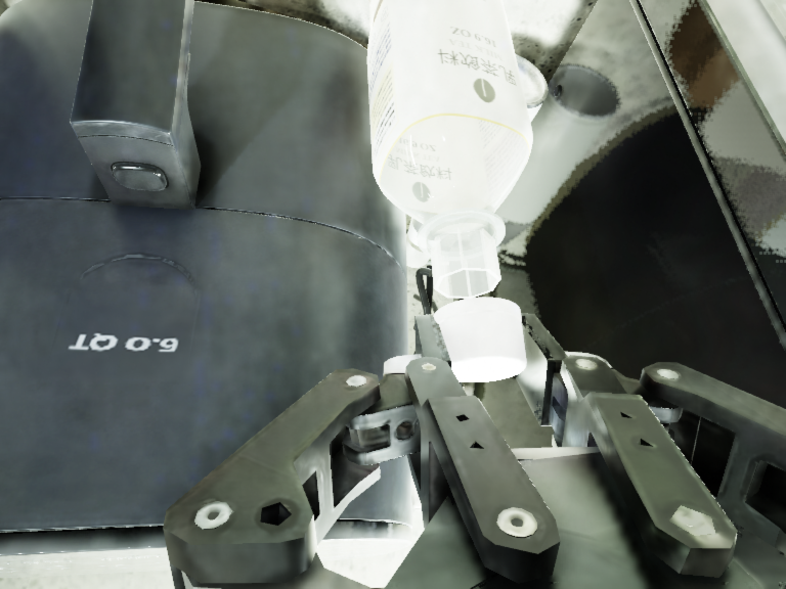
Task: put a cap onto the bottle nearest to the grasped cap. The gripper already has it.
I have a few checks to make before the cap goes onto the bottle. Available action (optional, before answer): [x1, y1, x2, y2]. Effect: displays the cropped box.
[380, 220, 560, 400]
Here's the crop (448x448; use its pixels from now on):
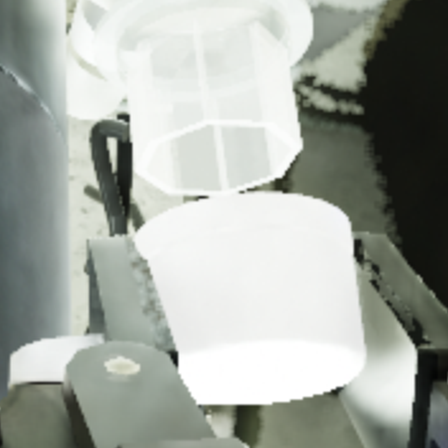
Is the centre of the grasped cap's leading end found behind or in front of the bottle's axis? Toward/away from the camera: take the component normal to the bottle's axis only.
In front
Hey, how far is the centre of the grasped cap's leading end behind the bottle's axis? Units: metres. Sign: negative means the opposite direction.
-0.0027
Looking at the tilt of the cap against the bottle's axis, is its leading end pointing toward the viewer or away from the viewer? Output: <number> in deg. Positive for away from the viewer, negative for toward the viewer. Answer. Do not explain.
-1
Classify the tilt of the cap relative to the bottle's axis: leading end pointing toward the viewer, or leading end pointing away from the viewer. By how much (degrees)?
Toward, 1 degree
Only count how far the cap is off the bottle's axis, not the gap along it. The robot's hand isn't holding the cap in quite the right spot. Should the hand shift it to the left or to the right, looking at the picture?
It should shift it to the left.
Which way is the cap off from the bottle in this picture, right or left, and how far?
Right, 1.7 mm
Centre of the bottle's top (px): x=217, y=160
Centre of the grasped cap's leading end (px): x=240, y=237
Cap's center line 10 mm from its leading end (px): x=247, y=306
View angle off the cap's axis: 67 degrees
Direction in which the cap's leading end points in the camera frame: [-0.02, -0.90, 0.43]
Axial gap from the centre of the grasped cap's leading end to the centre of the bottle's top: 0.0136 m
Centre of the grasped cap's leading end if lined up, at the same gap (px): x=228, y=246
